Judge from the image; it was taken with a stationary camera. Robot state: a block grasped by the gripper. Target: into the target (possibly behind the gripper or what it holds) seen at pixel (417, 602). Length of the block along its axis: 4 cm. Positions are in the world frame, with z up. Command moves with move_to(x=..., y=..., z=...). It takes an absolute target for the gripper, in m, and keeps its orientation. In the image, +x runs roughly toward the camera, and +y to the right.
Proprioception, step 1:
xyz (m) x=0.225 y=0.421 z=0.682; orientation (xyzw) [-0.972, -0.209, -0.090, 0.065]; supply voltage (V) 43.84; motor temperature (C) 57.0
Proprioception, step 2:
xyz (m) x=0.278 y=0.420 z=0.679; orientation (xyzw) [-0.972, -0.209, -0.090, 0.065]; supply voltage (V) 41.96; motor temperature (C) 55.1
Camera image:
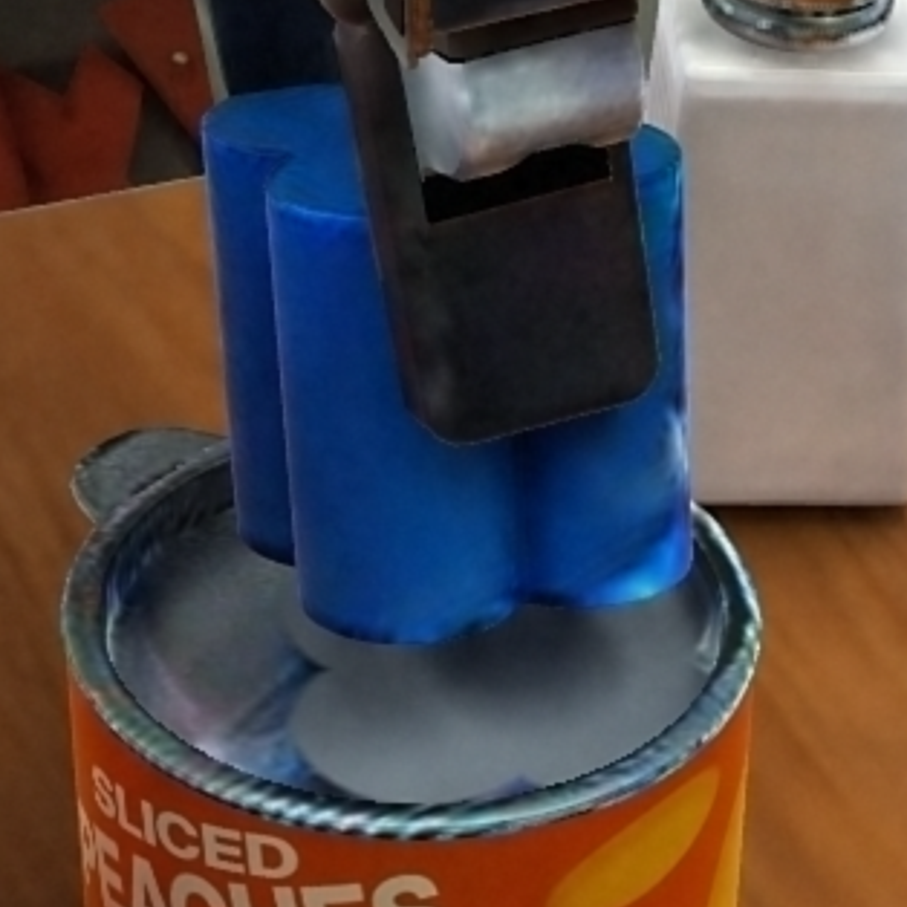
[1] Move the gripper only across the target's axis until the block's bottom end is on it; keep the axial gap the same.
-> move_to(x=0.280, y=0.416, z=0.679)
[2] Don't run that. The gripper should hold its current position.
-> move_to(x=0.278, y=0.420, z=0.679)
